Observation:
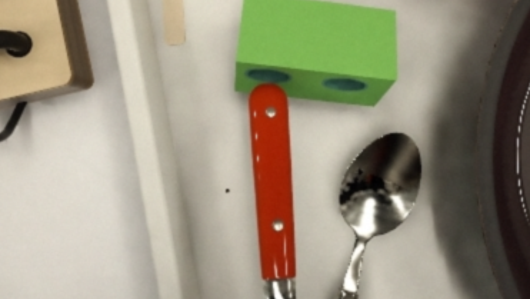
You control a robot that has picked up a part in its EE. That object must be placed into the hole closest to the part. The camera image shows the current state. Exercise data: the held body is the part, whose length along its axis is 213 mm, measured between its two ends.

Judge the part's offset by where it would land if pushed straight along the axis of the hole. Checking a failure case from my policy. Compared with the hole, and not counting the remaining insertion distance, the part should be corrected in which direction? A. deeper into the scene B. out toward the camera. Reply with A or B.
B
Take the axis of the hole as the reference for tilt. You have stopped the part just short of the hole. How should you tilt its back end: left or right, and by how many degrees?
Left, 8°
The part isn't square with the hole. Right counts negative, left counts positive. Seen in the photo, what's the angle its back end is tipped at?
-8°
